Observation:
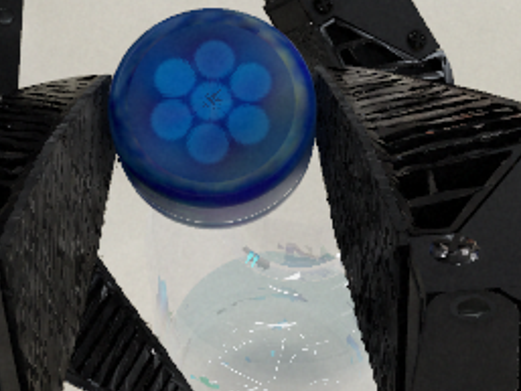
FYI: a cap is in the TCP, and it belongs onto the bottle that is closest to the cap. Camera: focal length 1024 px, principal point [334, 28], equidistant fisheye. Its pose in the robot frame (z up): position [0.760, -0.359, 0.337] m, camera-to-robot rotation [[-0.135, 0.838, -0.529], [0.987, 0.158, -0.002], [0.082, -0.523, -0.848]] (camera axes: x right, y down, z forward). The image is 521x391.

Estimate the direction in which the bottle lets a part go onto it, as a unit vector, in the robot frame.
[0.00, 0.00, -1.00]

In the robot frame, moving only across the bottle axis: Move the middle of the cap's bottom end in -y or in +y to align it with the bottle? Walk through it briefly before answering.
Move right ≈ 14.5 mm, along [-0.13, 0.99, 0.00]
Move away from the camera ≈ 0.5 mm, along [-0.99, -0.13, 0.00]
y: 14.5 × 0.99 + 0.5 × -0.13 = 14.3 mm
Answer: +y

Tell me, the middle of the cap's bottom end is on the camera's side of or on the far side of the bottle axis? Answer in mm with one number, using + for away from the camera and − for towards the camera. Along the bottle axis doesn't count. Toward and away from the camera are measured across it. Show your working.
Leading end at [215, 133], bottle at [303, 162]
Gap along the axis ≈ 10.9 mm
Pushed straight on, it lands at [216, 161]
Its miss has a component of 2.8 px towards the camera
Scale that way ≈ 5.45 px/mm
Offset = 2.8 / 5.45 = 0.5 mm
Answer: -0.5

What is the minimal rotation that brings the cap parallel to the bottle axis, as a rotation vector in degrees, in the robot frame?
[1, -9, 0]

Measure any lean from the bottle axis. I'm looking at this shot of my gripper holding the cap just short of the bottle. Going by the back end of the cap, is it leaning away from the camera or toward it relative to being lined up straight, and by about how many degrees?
Toward the camera, 9°

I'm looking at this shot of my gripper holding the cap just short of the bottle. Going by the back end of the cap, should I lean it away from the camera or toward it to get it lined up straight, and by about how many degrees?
Away from the camera, 9°

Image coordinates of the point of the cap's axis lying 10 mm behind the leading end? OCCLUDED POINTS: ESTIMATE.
[213, 114]

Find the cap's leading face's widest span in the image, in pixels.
197

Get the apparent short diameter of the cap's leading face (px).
188

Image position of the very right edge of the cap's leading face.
[314, 137]

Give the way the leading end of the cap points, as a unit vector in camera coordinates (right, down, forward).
[-0.07, 0.38, 0.92]

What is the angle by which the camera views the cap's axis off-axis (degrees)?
16

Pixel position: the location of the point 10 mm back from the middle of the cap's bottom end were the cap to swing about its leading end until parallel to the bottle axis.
[214, 104]

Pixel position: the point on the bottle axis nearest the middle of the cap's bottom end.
[307, 134]
